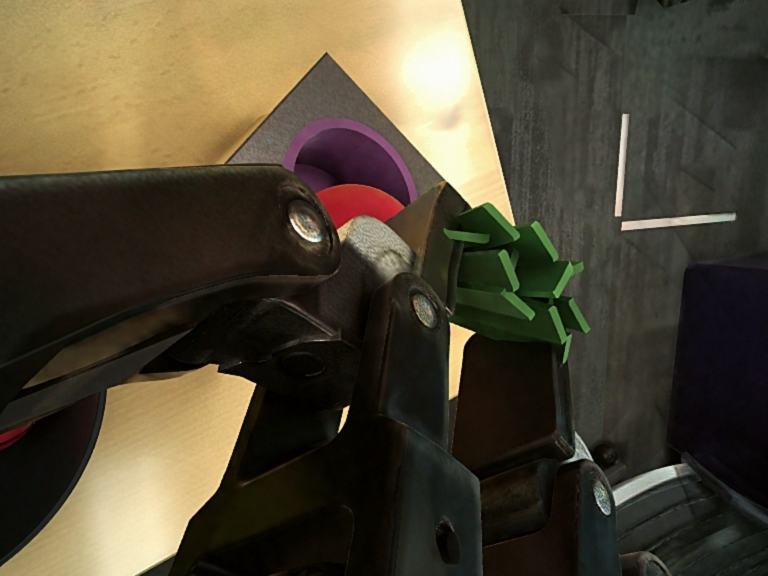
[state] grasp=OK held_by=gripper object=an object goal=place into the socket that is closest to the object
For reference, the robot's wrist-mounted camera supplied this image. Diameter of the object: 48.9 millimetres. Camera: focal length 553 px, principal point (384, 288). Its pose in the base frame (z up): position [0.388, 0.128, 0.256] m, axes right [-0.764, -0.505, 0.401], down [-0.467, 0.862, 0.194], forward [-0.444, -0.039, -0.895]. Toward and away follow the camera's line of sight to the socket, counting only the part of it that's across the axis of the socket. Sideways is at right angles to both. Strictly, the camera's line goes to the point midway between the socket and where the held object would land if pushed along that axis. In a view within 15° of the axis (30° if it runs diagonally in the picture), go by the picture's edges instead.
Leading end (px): (354, 271)
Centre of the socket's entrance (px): (356, 193)
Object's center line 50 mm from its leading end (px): (458, 274)
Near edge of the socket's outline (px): (304, 218)
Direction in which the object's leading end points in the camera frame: [-0.47, -0.04, 0.88]
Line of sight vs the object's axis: 25.3 deg
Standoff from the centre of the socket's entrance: 26.5 mm
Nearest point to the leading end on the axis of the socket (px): (401, 165)
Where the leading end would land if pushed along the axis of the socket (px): (310, 289)
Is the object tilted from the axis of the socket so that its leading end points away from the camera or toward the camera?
Away
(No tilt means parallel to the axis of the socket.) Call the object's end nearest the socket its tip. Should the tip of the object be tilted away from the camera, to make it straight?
No
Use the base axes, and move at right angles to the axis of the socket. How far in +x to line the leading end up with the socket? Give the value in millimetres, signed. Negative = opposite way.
-3.1
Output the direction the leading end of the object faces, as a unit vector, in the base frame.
[-0.01, 0.17, -0.99]
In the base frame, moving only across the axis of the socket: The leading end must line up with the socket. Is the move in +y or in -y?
-y
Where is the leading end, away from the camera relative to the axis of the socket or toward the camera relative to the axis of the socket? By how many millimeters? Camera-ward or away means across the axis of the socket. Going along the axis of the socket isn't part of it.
Toward, 35.9 mm
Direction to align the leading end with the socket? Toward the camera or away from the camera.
Away
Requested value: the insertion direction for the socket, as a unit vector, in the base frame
[0.00, 0.44, -0.90]
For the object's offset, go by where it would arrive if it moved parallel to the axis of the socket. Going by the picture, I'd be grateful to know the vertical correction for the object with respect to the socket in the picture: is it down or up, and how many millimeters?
Up, 21.3 mm
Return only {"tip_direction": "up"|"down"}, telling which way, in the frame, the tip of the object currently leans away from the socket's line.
{"tip_direction": "up"}
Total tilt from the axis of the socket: 16.3 deg
